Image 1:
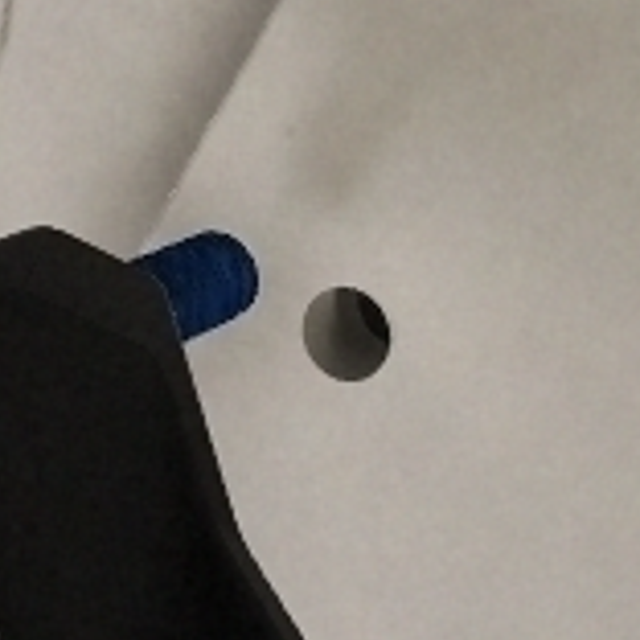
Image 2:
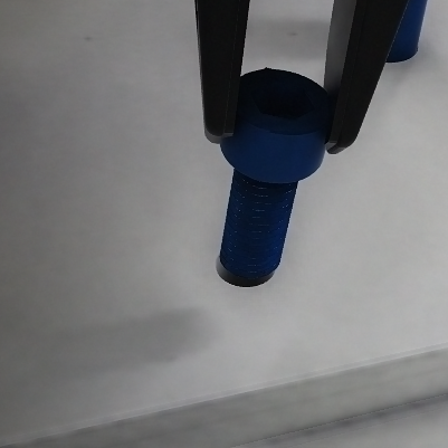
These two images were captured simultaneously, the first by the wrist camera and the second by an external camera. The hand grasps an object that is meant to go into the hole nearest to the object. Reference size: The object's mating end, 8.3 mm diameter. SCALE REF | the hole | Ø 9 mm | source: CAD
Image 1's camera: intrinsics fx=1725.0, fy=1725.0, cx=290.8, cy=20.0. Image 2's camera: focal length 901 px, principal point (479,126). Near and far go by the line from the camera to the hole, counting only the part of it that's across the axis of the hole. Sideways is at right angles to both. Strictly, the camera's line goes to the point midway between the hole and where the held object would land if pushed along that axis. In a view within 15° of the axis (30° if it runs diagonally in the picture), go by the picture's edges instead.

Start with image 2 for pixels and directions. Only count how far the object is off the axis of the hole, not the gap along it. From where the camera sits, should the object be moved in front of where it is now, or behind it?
behind
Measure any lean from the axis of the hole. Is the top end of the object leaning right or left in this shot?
Right.
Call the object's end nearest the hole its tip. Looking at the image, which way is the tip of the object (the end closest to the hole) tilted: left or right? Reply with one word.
left
